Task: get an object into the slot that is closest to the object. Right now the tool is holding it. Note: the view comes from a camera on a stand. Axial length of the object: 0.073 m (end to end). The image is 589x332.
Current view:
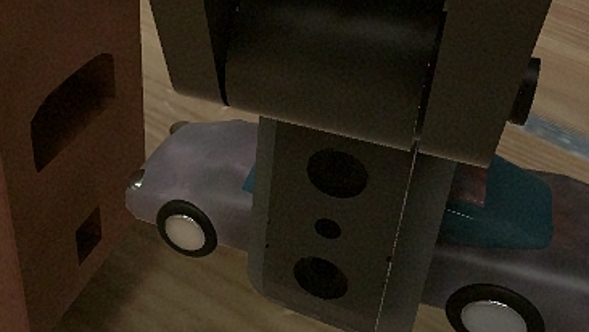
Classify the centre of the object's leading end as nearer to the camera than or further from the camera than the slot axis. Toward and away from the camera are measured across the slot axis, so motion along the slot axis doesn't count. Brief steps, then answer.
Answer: Leading end at [146, 162], slot at [76, 104]
Gap along the axis ≈ 15.2 mm
Pushed straight in, it lands at [80, 143]
Its miss has a component of 13.5 px further from the camera
Scale that way ≈ 2.39 px/mm
Offset = 13.5 / 2.39 = 5.6 mm
So: Further
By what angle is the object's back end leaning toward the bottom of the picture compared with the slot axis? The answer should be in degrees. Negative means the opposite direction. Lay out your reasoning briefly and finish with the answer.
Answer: Leading end at [146, 162]
50 mm back along its center line: [443, 230]
If it were straight, that would be at [440, 247]
The difference has a component of 17.6 px toward the top of the picture
At about 6.61 px/mm, that's 17.6 / 6.61 = 2.7 mm
Its back end leans asin(2.7 / 50) = 3° that way, so its leading end points toward the bottom of the picture
So: -3
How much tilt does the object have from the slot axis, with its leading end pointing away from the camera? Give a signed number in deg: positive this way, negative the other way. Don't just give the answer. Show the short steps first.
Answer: If it were straight, the object would be seen about 68° from end-on
It's seen about 66° from end-on
Its back end leans 68 - 66 = 2° nearer to the camera, so its leading end points further from the camera
So: 2
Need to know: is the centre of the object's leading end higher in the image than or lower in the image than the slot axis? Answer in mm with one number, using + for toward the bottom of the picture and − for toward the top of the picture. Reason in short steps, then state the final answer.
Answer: Leading end at [146, 162], slot at [76, 104]
Gap along the axis ≈ 15.2 mm
Pushed straight in, it lands at [80, 143]
Its miss has a component of 36.6 px toward the bottom of the picture
Scale that way ≈ 4.97 px/mm
Offset = 36.6 / 4.97 = 7.4 mm
So: 7.4
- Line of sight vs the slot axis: 61°
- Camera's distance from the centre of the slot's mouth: 12.6 cm
